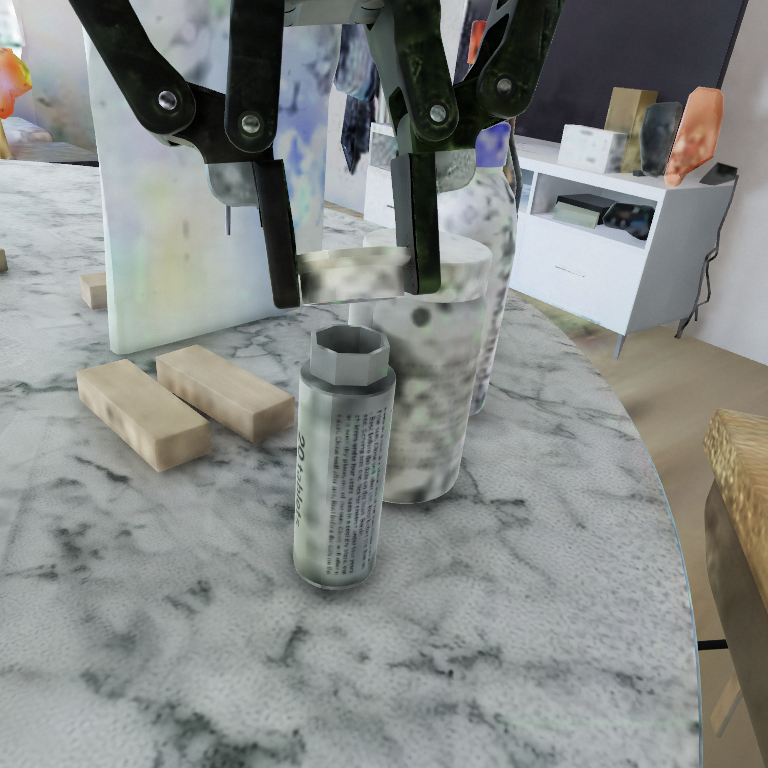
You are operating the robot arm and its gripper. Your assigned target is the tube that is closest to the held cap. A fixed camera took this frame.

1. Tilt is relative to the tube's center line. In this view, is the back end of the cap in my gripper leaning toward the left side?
Yes
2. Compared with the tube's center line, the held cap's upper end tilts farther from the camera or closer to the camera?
farther
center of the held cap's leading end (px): [354, 301]
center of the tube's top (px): [350, 339]
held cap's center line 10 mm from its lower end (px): [351, 265]
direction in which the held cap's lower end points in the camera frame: [0.08, 0.99, 0.09]
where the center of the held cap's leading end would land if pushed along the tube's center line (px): [351, 338]
